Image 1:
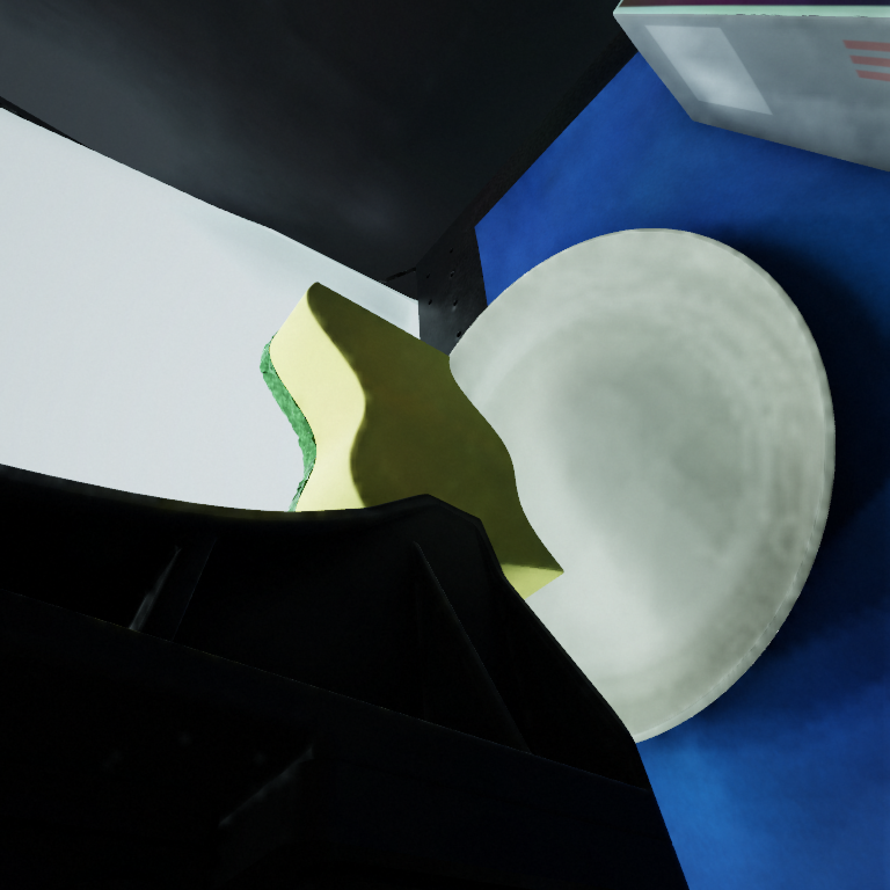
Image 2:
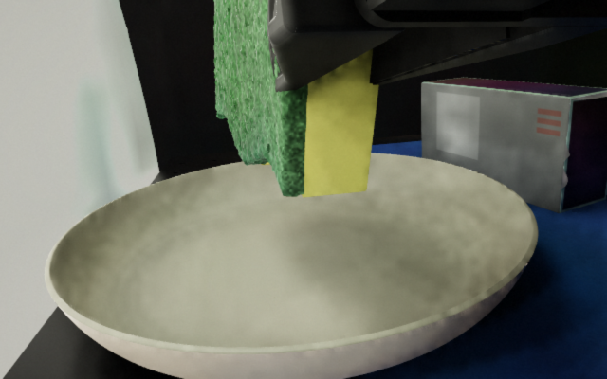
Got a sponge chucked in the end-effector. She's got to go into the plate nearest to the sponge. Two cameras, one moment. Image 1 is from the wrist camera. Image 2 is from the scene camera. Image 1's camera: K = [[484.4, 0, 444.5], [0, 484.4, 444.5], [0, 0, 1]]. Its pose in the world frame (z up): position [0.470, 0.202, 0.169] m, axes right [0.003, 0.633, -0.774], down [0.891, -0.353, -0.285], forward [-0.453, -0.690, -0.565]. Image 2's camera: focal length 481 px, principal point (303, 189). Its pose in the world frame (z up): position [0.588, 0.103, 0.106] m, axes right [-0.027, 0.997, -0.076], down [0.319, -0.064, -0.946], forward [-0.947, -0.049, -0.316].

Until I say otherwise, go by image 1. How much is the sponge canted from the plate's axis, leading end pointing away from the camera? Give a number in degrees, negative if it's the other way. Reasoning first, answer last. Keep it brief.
If it were straight, the sponge would be seen about 51° from end-on
It's seen about 43° from end-on
Its back end leans 51 - 43 = 8° nearer to the camera, so its leading end points further from the camera
So: 8
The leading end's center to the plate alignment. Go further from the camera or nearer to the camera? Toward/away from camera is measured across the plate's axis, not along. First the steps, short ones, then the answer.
Image 1: leading end at (479, 470), plate at (530, 463)
Image 2: leading end at (276, 160), plate at (290, 210)
Let g be the gap along the axis, d the offset away from image 1's camera, and s the offset downward in image 1
s ≈ 9.5 mm
In image 1 it looks 16.2 mm out along the axis: 0.71 g + 0.7 d - 0.02 s = 16.2
In image 2 it looks -3.6 mm across the axis (right is positive): -0.78 d - 0.62 s = -3.6
Solving: g = 26.0 mm, d = -2.9 mm
So: Further
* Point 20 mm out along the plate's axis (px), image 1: (495, 449)
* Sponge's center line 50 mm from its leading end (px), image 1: (372, 433)
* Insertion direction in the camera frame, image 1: [0.77, 0.28, 0.56]
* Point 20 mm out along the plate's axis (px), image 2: (286, 167)
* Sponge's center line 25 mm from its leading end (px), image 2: (277, 100)
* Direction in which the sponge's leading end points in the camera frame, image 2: [-0.04, 0.92, 0.38]
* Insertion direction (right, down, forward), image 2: [0.08, 0.95, 0.32]
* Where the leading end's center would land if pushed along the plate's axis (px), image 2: (282, 219)
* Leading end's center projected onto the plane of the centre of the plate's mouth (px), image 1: (527, 487)
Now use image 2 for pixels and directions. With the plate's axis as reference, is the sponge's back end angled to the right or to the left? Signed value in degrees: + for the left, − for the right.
-6
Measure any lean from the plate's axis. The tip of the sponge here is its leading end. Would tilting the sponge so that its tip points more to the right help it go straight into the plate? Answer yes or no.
yes
